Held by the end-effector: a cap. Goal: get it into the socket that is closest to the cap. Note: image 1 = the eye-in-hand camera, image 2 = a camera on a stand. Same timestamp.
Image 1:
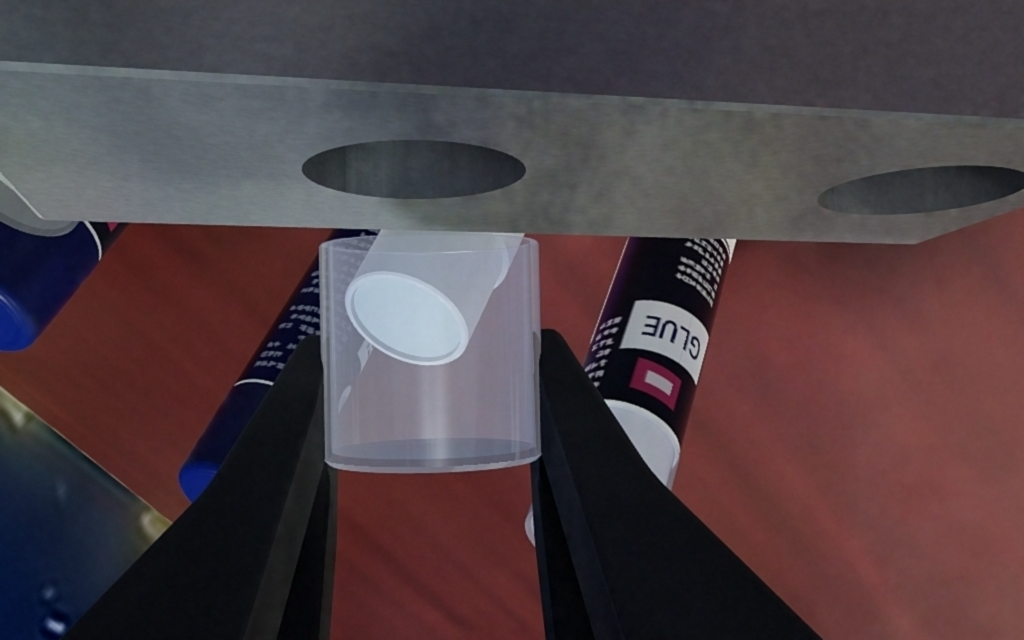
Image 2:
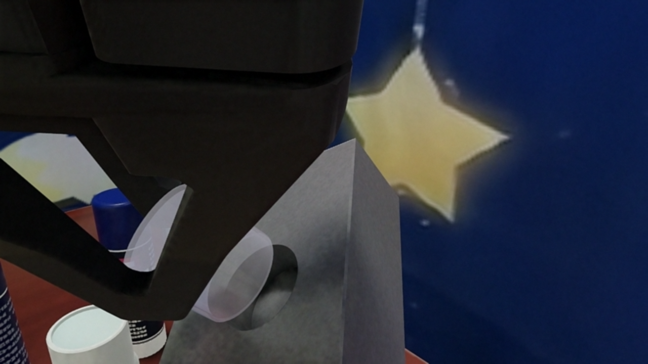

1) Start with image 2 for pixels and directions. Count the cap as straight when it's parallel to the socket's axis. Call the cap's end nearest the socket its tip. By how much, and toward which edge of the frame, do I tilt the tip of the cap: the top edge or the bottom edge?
5° toward the bottom edge
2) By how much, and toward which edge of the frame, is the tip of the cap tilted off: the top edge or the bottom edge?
5° toward the top edge
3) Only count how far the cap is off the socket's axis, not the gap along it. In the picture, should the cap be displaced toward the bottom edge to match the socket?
No
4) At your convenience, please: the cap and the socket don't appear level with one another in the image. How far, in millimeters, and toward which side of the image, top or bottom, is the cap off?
Toward the bottom, 1 mm
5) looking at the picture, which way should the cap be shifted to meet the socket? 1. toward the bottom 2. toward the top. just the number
2
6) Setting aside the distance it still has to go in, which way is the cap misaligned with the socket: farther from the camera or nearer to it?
Nearer
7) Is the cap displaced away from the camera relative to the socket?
No
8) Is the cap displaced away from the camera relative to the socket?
No
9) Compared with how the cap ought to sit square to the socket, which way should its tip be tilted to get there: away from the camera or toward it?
Away from the camera
